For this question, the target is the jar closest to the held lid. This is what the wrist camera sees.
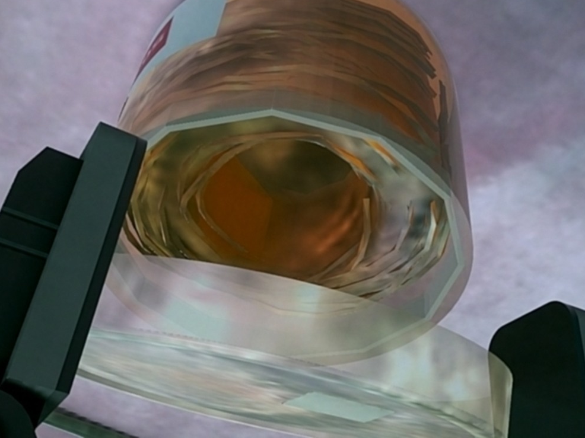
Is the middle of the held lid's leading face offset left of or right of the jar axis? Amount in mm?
Right, 0.6 mm

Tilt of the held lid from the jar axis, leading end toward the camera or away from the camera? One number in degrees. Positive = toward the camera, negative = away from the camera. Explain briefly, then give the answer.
If it were straight, the held lid would be seen about 56° from end-on
It's seen about 79° from end-on
Its rear end leans 79 - 56 = 23° away from the camera, so its leading end points toward the camera
Final answer: 23

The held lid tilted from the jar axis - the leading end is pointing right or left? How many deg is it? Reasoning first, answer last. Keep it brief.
Leading end at (269, 341)
10 mm back along its center line: (256, 396)
If it were straight, that would be at (262, 390)
The difference has a component of 5.0 px left
At about 5.65 px/mm, that's 5.0 / 5.65 = 0.9 mm
Its rear end leans asin(0.9 / 10) = 5° that way, so its leading end points right
Final answer: Right, 5 degrees

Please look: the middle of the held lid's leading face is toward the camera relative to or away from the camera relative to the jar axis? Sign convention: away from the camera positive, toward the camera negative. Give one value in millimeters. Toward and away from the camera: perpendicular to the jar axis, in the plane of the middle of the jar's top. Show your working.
Leading end at (269, 341), jar at (278, 254)
Gap along the axis ≈ 27.3 mm
Pushed straight on, it lands at (284, 232)
Its miss has a component of 23.0 px toward the camera
Scale that way ≈ 3.08 px/mm
Offset = 23.0 / 3.08 = 7.5 mm
Final answer: -7.5

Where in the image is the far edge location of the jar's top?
(264, 356)

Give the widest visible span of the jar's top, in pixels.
367 px

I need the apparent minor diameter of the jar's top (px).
241 px

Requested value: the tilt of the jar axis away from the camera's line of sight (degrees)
50 degrees
